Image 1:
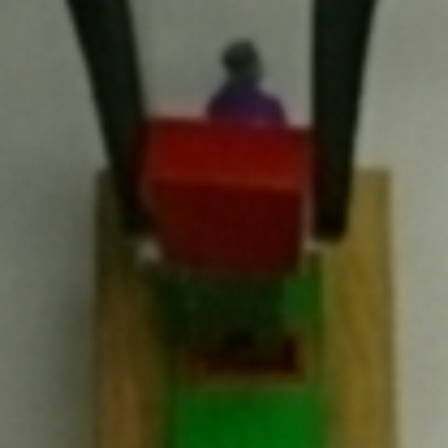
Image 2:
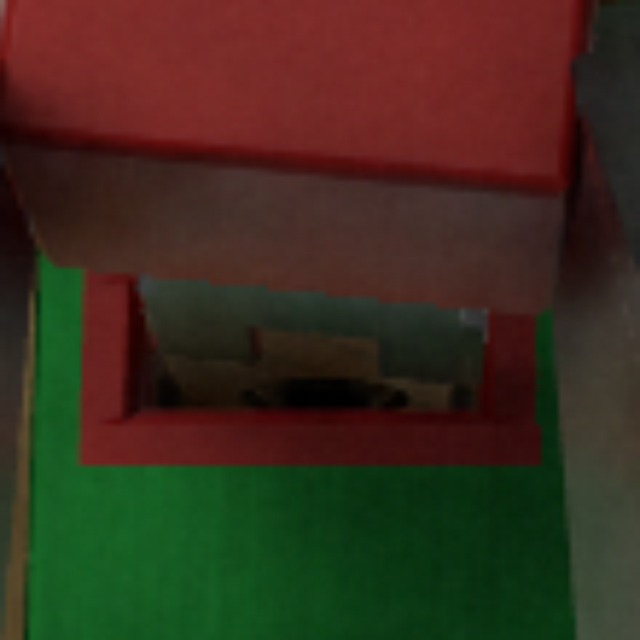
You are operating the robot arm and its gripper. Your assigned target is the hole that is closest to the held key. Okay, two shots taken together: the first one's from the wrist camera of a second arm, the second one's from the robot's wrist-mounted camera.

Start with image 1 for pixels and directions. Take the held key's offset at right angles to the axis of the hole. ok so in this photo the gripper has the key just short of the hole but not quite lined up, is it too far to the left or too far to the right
too far to the left
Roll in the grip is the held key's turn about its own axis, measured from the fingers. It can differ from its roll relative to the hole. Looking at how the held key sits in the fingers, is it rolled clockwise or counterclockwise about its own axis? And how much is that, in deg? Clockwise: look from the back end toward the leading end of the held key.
Clockwise, 5°
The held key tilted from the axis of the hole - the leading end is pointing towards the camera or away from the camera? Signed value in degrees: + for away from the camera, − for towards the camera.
-2
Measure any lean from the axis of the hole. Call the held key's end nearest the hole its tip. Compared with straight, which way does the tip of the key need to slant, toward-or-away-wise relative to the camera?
Away from the camera
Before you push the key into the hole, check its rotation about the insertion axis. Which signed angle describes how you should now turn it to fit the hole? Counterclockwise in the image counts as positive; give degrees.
+6°
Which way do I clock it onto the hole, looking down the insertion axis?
Counterclockwise
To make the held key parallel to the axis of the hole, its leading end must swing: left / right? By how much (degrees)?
Left, 1°
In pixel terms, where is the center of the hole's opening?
[246, 356]
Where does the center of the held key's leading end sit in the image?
[241, 350]
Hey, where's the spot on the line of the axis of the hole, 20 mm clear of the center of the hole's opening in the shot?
[244, 300]
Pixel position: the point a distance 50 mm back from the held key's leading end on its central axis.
[227, 160]
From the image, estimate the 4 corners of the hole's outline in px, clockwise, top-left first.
[197, 339], [294, 338], [294, 373], [197, 374]
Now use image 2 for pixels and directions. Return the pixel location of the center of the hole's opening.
[308, 348]
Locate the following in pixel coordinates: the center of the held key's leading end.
[324, 338]
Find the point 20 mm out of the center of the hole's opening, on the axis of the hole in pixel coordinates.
[288, 238]
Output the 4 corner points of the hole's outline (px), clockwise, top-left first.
[137, 286], [481, 284], [482, 411], [134, 412]
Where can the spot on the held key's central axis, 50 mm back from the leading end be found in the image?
[293, 52]
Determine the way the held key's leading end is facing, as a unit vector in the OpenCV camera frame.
[0.05, 0.31, 0.95]
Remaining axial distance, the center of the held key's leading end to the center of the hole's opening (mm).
2.2 mm
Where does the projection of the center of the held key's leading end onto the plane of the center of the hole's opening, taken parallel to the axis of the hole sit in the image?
[326, 349]
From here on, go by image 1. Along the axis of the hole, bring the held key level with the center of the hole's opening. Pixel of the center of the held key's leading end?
[241, 356]
